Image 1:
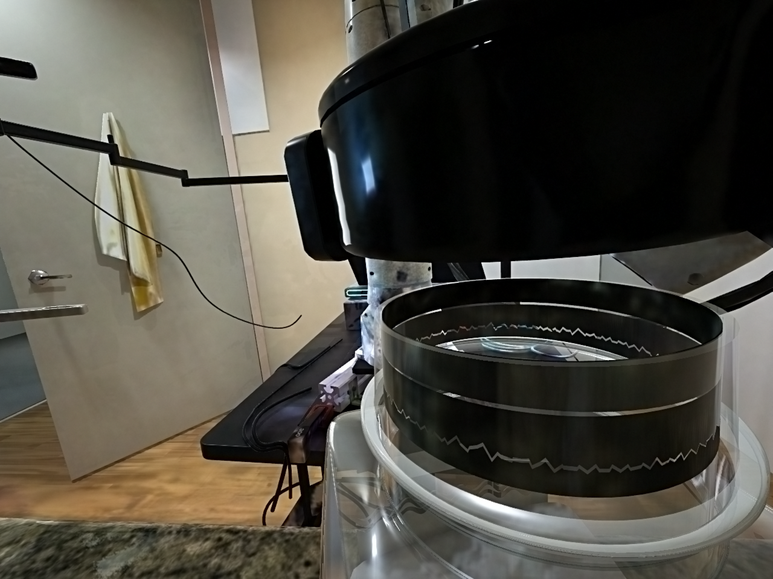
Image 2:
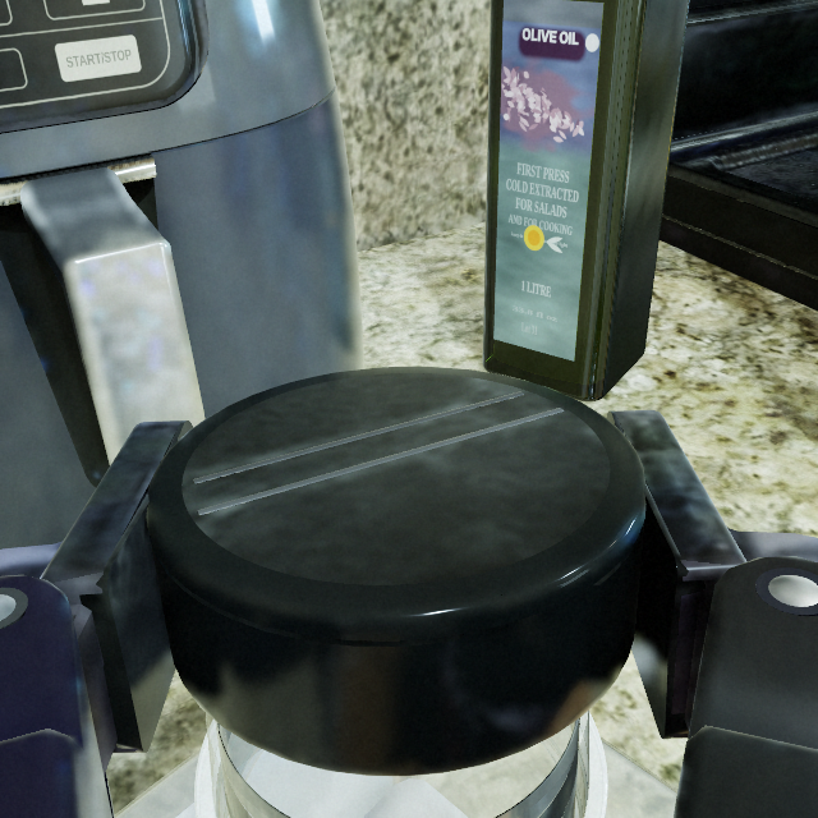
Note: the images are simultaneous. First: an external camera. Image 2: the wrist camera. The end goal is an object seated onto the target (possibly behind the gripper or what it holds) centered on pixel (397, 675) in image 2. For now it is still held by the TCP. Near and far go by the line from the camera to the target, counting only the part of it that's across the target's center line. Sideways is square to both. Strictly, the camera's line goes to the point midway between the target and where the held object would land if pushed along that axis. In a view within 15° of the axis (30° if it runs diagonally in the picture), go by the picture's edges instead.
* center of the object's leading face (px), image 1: [514, 221]
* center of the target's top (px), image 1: [521, 303]
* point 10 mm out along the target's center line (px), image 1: [521, 241]
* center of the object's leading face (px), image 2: [402, 599]
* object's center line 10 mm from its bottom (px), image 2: [399, 529]
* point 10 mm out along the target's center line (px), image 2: [394, 619]
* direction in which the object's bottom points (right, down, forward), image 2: [0.03, 0.90, 0.44]
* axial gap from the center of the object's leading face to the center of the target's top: 13.1 mm
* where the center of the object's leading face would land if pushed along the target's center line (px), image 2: [405, 674]
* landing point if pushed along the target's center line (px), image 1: [515, 302]

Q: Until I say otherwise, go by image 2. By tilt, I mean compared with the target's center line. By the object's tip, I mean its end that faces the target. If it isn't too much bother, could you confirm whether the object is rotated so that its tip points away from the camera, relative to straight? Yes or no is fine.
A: No

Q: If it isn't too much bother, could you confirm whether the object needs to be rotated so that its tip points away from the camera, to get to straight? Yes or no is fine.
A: Yes

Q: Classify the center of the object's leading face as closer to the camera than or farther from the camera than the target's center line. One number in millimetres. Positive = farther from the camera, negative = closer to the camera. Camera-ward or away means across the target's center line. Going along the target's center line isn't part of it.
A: 0.1

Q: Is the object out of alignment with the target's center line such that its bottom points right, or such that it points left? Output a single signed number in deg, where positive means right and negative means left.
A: 0

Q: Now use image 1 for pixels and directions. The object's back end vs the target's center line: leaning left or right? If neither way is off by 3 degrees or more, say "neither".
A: neither

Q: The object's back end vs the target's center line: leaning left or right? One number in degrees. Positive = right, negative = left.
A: -1
